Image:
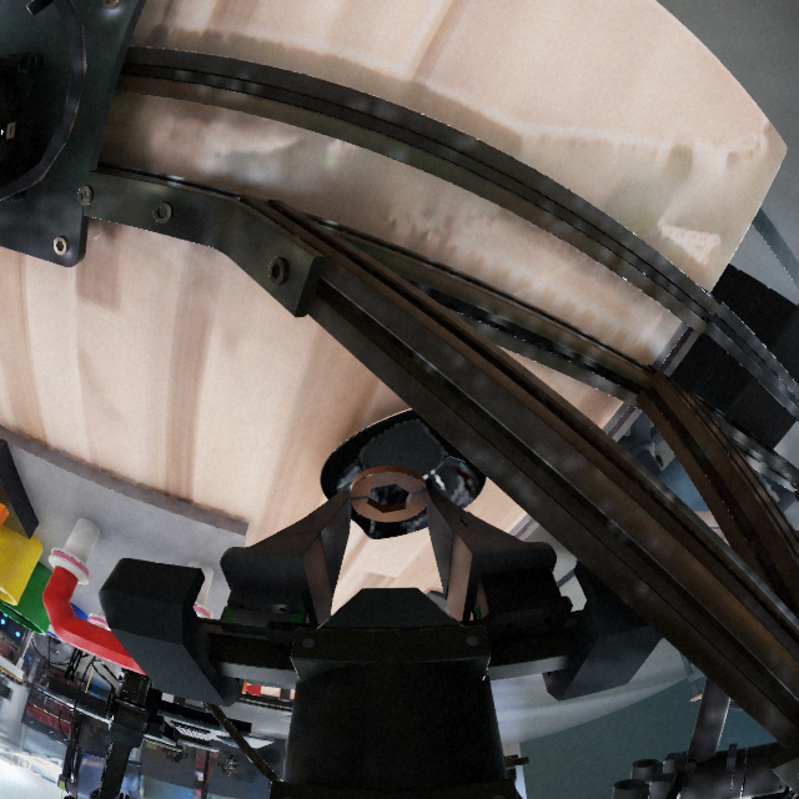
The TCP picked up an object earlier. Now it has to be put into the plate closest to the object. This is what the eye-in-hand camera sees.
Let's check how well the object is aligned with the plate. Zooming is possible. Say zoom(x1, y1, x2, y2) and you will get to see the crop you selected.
zoom(240, 270, 610, 640)
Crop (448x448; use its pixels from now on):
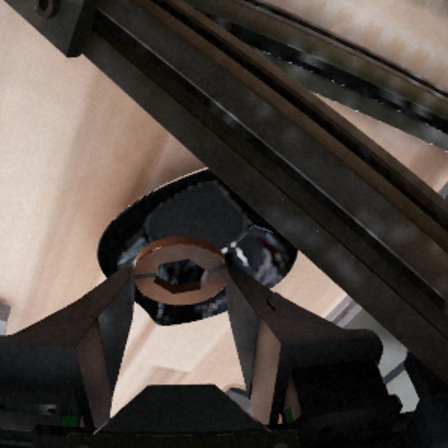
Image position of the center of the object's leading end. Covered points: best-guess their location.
(180, 268)
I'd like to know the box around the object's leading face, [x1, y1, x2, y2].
[133, 235, 227, 296]
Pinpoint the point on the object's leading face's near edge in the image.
(178, 235)
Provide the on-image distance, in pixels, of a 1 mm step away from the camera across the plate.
1.5
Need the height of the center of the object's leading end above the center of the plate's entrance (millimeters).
22.5
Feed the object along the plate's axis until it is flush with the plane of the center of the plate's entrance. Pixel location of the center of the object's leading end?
(180, 228)
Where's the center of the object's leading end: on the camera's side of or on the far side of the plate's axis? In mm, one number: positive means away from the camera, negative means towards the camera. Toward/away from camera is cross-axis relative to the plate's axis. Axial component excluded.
-19.3
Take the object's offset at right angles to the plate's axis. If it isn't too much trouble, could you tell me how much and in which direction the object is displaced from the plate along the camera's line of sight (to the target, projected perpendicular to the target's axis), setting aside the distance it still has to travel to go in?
19.3 mm toward the camera
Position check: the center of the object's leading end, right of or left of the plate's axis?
left
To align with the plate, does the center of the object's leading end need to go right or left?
right
